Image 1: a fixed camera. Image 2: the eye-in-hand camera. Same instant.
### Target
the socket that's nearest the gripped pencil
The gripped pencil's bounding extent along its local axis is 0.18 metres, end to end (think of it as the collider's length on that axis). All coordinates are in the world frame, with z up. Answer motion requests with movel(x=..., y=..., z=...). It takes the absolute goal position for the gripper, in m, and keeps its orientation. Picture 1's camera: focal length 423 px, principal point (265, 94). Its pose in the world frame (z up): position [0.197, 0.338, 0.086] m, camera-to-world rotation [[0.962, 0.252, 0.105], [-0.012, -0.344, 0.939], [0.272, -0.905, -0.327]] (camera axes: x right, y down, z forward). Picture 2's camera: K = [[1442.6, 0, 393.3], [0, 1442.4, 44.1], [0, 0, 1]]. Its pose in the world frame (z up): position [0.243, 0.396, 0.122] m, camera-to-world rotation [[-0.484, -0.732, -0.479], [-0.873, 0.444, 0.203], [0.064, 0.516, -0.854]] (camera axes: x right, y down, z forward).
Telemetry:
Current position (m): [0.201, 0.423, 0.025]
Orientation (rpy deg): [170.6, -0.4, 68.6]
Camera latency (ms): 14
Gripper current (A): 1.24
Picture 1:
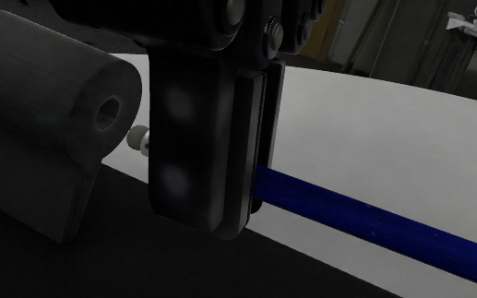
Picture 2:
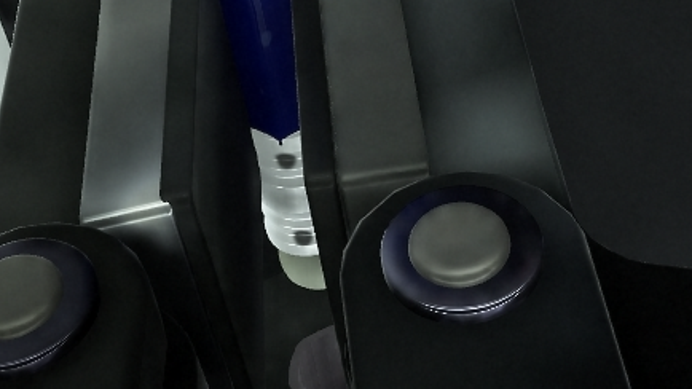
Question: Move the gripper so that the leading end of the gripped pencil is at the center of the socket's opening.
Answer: movel(x=0.195, y=0.425, z=0.028)

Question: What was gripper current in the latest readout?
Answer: 1.24 A
